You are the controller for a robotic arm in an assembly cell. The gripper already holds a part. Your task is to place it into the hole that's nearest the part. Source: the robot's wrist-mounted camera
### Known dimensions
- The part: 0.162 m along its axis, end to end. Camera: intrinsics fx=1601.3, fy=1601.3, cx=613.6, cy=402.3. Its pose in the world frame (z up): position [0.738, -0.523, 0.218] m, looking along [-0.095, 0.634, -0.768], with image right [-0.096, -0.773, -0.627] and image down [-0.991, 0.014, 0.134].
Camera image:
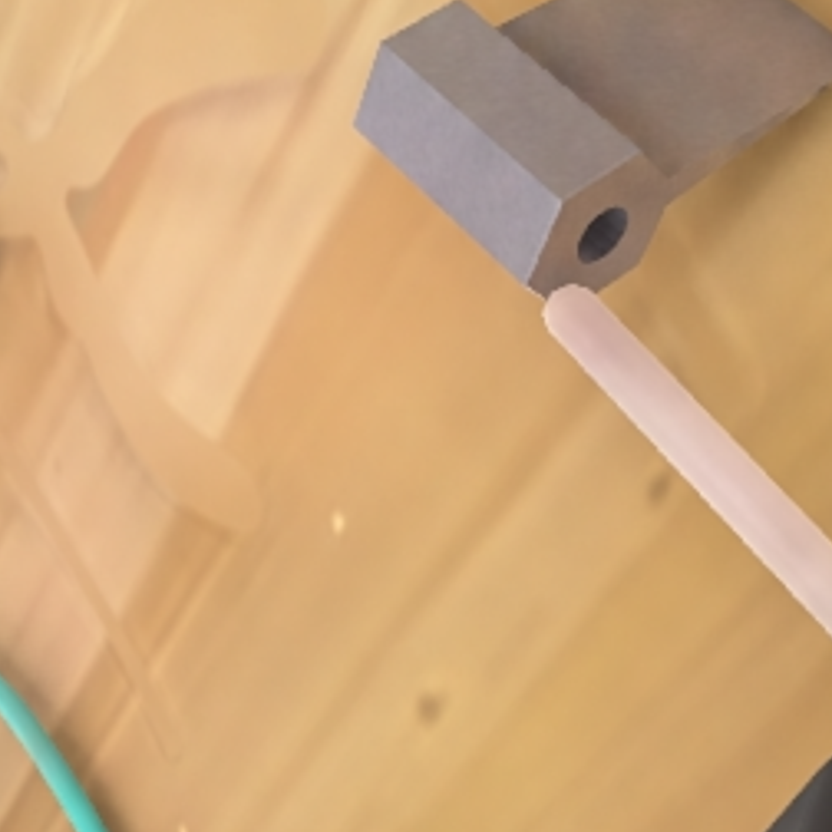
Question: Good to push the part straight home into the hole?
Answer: Not yet. Swing the part's back end 4 deg up in the image, pivoting on its leading end. Shift the part 10.4 mm up in the image and 6.0 mm farther from the camera. Then push it straight in.

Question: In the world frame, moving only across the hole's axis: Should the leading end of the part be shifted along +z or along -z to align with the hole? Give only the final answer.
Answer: -z

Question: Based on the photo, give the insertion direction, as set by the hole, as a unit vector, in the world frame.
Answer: [0.64, 0.77, 0.00]

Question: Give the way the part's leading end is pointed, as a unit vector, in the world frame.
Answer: [0.69, 0.73, -0.02]

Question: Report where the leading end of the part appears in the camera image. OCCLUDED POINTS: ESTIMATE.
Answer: (556,296)

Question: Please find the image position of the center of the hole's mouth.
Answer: (602,235)

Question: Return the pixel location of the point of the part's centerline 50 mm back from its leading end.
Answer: (804,562)

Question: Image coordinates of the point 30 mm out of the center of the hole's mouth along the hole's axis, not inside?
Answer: (753,368)

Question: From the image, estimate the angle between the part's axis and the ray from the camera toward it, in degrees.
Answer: 62 deg

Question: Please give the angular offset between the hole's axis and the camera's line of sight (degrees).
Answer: 60 deg

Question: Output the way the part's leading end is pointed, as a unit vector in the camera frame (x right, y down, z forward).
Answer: [-0.62, -0.67, 0.41]

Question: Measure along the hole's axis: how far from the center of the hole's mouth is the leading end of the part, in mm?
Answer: 4.3 mm

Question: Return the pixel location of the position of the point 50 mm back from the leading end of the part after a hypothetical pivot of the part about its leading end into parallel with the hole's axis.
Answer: (822,542)

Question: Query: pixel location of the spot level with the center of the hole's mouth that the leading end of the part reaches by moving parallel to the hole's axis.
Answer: (535,277)
